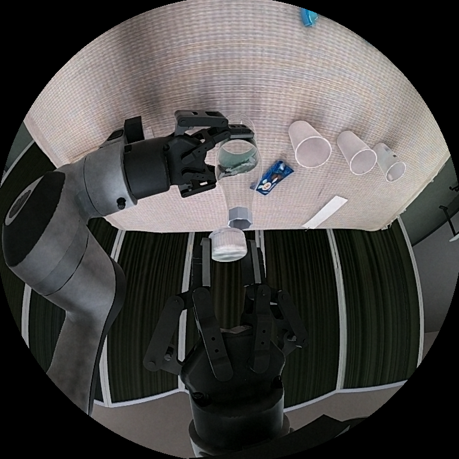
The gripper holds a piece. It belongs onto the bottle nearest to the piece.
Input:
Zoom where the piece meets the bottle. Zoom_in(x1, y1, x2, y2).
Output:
zoom_in(170, 190, 270, 290)
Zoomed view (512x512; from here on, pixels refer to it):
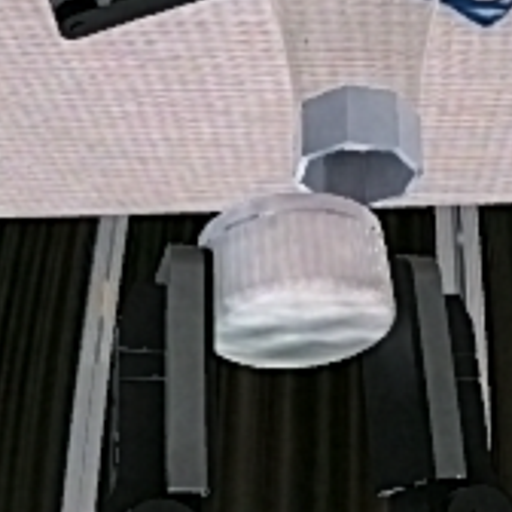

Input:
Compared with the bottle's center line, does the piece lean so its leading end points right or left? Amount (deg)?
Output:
left, 7°

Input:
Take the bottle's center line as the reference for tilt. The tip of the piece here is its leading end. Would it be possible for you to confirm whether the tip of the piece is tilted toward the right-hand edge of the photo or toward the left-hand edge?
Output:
It is tilted toward the left-hand edge.

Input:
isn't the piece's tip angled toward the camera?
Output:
no

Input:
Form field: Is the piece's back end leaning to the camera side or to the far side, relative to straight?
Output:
The back end leans 4° to the camera side.

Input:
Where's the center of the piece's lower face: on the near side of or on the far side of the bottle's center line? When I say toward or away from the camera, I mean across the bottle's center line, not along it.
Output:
near side

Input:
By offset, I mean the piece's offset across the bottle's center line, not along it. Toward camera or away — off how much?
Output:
15.0 mm toward the camera.
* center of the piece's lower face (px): [289, 243]
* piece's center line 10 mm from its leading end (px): [295, 295]
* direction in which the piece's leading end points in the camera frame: [-0.10, -0.83, 0.54]
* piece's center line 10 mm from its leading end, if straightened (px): [288, 298]
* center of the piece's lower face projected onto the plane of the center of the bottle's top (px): [293, 135]
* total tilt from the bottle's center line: 8°
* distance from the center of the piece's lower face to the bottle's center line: 19.3 mm
